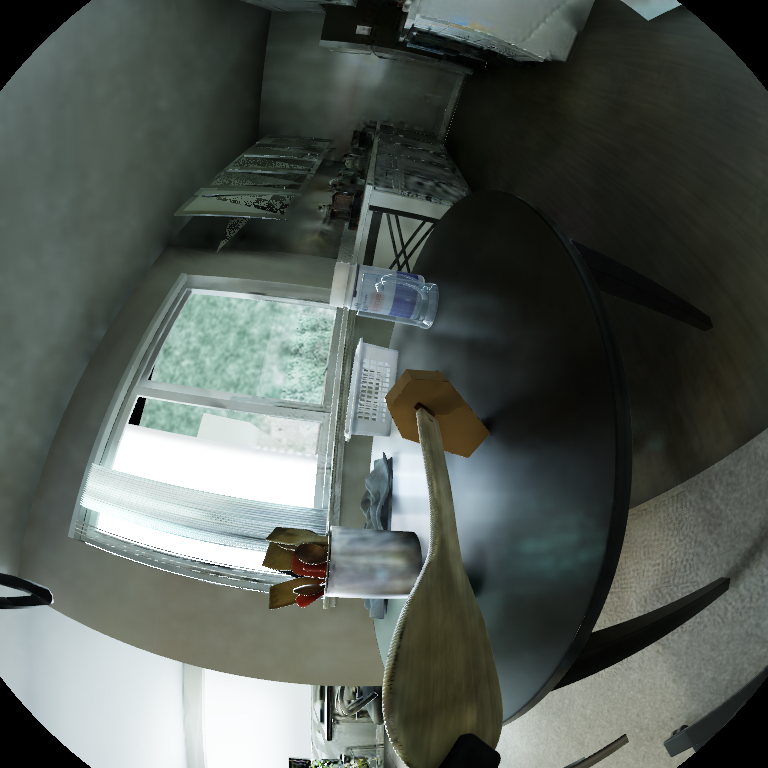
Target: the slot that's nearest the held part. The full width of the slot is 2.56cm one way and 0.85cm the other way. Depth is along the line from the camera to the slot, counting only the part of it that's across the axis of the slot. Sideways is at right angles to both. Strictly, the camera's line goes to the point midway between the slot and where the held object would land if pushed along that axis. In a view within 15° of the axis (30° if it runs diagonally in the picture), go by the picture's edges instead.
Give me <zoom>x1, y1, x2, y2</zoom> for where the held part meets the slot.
<zoom>400, 370, 500, 470</zoom>
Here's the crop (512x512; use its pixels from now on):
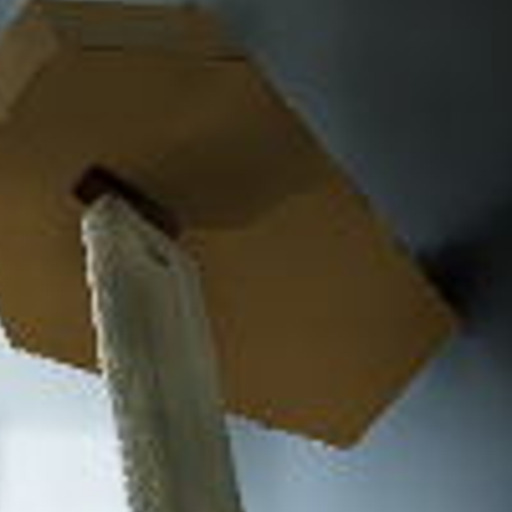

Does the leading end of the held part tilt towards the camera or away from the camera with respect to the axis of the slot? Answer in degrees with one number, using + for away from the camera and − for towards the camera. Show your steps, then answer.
Leading end at (138, 235)
50 mm back along its center line: (151, 351)
If it were straight, that would be at (202, 364)
The difference has a component of 31.2 px towards the camera
At about 4.77 px/mm, that's 31.2 / 4.77 = 6.5 mm
Its back end leans asin(6.5 / 50) = 7° that way, so its leading end points away from the camera
Final answer: +7

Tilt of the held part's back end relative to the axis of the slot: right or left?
left
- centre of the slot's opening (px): (129, 208)
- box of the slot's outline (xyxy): [67, 160, 189, 254]
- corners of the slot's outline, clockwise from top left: (94, 160), (189, 223), (163, 254), (67, 193)
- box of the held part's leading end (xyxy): [90, 195, 186, 274]
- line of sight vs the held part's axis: 24 deg
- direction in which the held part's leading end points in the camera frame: [0.07, -0.31, 0.95]
